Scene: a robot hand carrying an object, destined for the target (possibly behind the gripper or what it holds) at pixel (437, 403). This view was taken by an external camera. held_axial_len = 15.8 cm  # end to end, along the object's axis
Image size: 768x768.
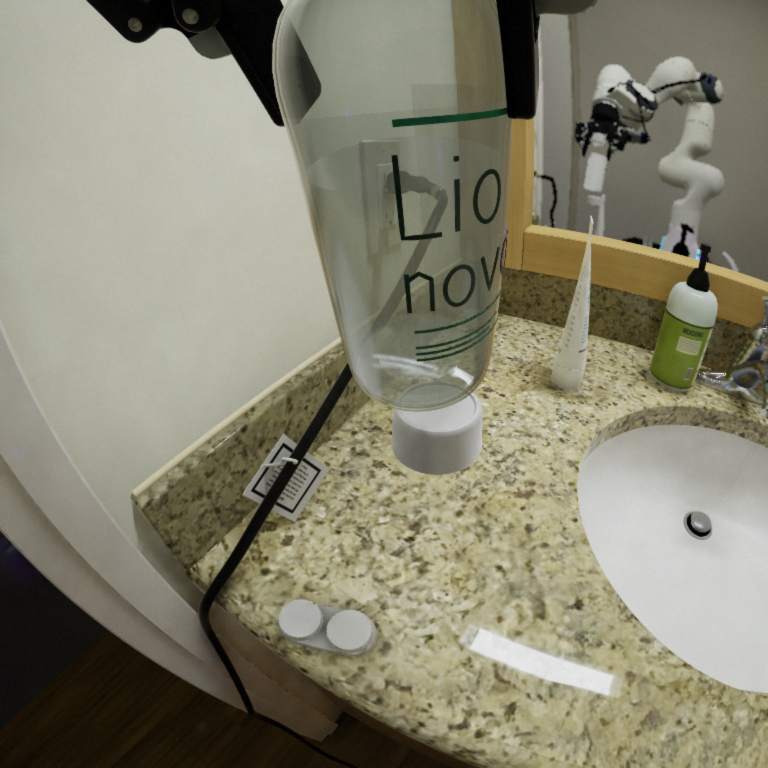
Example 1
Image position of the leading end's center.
(419, 359)

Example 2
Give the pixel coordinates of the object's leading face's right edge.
(487, 358)

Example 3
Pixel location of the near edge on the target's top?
(438, 433)

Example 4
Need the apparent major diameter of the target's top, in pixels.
88

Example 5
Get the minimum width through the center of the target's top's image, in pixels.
53

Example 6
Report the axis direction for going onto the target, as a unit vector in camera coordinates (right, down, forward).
[0.06, 0.83, 0.56]

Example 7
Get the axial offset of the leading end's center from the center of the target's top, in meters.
0.0094

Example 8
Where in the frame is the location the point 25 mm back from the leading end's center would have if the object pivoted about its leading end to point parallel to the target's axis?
(418, 300)

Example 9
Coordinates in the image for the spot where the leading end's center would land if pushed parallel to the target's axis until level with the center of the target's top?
(419, 378)

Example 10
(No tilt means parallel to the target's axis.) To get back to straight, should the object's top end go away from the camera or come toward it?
Away

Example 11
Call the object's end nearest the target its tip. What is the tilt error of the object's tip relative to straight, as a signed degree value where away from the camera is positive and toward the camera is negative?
+15°

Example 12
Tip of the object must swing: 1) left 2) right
1

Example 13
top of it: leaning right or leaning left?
left

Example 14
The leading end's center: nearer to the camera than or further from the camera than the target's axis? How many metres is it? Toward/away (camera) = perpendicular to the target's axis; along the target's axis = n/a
0.0172 m further

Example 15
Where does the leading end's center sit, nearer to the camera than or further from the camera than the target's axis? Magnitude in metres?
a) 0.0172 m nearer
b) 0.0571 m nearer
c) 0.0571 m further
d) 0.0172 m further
d

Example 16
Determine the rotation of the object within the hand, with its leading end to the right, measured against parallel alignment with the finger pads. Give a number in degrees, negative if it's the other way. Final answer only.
0
